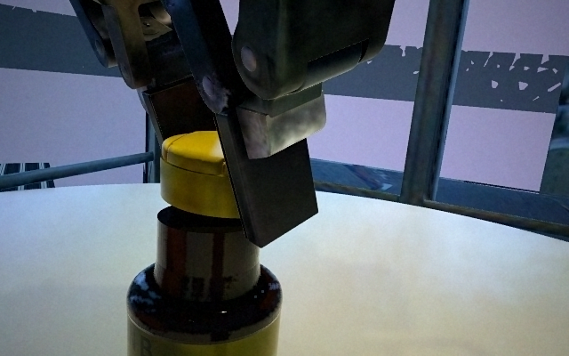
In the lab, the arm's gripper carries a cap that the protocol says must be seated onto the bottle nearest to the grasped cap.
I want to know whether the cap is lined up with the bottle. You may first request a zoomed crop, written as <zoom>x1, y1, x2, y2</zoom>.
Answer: <zoom>90, 120, 320, 350</zoom>
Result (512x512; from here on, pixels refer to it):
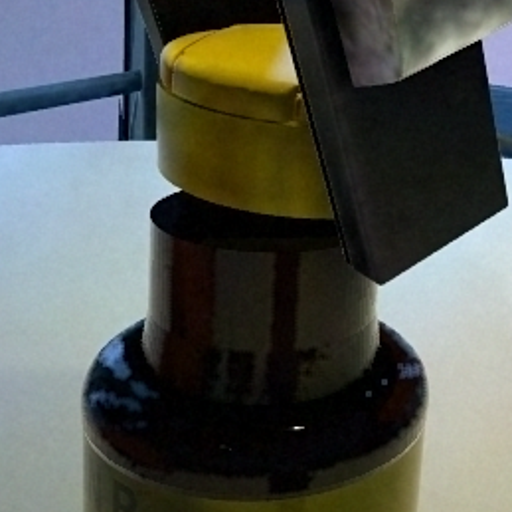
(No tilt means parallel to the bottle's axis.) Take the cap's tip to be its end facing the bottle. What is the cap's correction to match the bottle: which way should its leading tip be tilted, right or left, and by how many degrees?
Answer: Right, 2 degrees
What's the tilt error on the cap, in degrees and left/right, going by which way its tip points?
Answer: 2° left
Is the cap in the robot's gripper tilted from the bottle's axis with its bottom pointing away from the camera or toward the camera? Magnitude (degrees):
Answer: away, 3 deg
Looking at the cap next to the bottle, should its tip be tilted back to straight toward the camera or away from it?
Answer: Its tip should be tilted back toward the camera.
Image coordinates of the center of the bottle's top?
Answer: x=269, y=212
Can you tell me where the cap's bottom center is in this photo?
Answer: x=304, y=166
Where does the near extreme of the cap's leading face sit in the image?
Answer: x=304, y=218
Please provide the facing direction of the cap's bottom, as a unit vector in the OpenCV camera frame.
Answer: [-0.12, 0.96, 0.26]
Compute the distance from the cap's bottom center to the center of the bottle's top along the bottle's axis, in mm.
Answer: 7.2 mm
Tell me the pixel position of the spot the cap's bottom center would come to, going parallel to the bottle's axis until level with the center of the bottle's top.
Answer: x=302, y=216
